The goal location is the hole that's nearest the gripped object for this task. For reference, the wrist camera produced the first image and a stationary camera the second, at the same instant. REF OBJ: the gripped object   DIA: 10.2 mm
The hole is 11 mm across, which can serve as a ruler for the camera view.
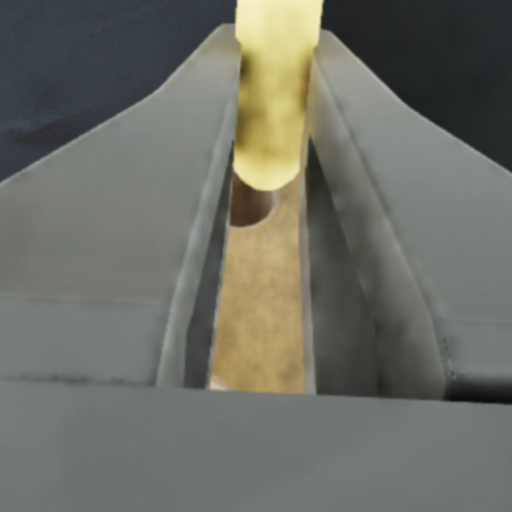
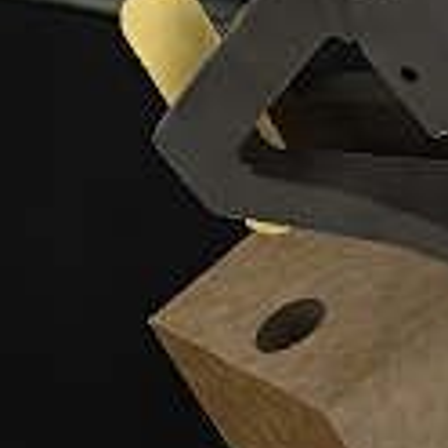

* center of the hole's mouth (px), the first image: (239, 194)
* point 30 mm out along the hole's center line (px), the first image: (246, 54)
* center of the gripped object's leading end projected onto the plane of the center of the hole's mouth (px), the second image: (340, 302)
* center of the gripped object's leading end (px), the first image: (265, 171)
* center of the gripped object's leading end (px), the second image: (288, 220)
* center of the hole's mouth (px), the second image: (290, 325)
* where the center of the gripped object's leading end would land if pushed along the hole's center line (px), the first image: (260, 236)
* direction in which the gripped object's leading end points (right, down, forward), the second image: [0.48, 0.73, 0.49]
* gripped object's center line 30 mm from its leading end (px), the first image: (279, 12)
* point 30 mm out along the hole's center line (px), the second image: (181, 156)
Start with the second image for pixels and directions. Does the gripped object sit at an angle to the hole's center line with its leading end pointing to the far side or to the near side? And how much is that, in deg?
near side, 1°
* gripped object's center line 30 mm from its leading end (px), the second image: (179, 47)
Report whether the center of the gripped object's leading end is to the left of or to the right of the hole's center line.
right
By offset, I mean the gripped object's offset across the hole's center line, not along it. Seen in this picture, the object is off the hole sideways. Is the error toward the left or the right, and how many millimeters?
Toward the right, 7 mm
